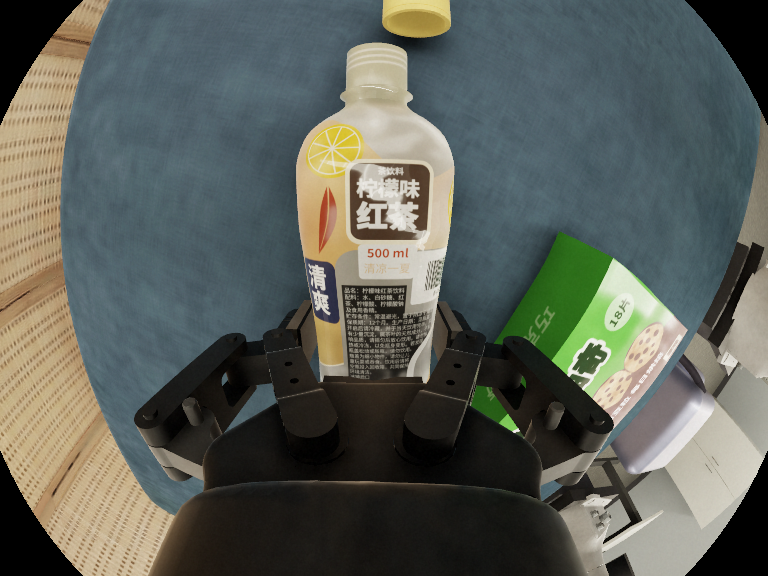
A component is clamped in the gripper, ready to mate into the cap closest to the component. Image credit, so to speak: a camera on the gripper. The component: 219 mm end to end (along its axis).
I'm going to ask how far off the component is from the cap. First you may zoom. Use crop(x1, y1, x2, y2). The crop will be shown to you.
crop(240, 0, 550, 310)
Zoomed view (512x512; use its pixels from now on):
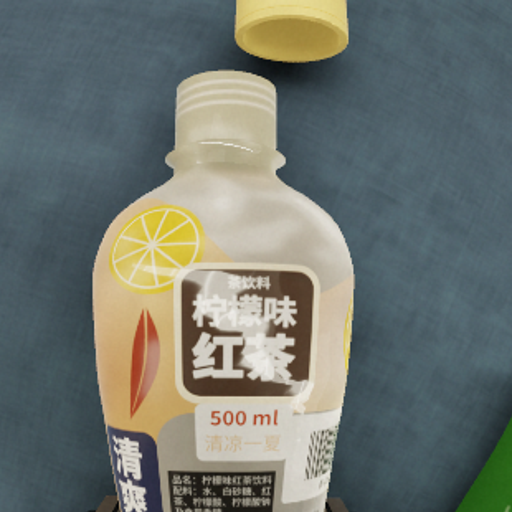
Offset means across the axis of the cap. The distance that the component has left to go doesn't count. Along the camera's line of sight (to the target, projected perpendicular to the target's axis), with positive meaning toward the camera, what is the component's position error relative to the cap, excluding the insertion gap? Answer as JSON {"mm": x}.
{"mm": 3}
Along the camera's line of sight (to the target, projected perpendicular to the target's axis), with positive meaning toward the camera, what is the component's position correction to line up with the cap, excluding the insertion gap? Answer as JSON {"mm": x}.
{"mm": -3}
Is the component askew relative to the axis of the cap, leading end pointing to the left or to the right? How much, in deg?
0°
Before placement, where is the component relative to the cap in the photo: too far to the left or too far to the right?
It's too far to the left.
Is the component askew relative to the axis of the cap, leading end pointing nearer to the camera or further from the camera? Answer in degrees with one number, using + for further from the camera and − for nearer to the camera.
+4
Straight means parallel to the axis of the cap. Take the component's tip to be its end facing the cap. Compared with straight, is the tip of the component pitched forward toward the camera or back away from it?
The tip is pitched back away from the camera.
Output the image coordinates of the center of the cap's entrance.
(291, 40)
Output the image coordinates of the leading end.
(226, 92)
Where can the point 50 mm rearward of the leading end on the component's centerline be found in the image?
(223, 267)
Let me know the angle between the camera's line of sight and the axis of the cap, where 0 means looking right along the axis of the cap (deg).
61°
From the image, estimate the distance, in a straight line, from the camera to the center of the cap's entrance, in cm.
14.9 cm
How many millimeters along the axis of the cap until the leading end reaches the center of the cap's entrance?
19 mm
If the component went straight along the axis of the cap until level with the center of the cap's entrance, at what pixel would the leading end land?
(227, 34)
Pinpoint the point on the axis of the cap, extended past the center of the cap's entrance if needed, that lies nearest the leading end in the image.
(292, 97)
